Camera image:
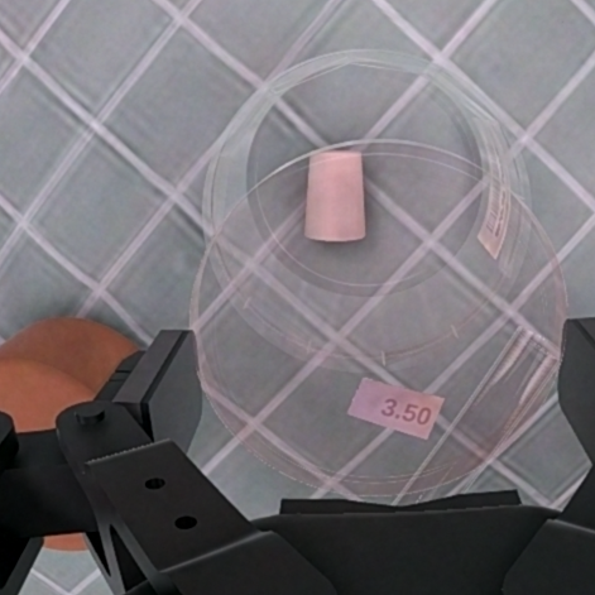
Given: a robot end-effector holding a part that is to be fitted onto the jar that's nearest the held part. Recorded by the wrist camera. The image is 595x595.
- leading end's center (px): (379,322)
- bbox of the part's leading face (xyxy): [198, 138, 554, 475]
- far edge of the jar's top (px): (382,366)
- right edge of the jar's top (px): (525,201)
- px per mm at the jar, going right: 4.3
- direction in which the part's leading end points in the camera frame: [0.04, -0.16, 0.99]
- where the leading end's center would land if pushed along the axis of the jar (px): (377,307)

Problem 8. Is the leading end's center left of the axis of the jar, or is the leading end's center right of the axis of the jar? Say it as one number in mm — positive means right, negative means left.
0.3

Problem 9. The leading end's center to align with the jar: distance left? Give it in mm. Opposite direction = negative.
0.3

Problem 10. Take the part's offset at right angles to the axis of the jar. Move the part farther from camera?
No

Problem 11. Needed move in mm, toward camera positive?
21.9 mm
